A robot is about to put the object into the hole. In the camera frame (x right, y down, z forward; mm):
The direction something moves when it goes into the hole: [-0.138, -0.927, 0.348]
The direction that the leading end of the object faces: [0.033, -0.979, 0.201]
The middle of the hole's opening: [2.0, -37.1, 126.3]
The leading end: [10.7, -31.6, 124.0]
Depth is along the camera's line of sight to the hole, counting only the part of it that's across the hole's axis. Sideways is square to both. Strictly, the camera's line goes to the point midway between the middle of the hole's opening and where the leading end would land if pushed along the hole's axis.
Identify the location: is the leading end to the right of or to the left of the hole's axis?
Right
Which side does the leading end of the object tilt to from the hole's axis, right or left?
Right
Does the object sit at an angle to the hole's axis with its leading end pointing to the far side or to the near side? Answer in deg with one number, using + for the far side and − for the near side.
-7
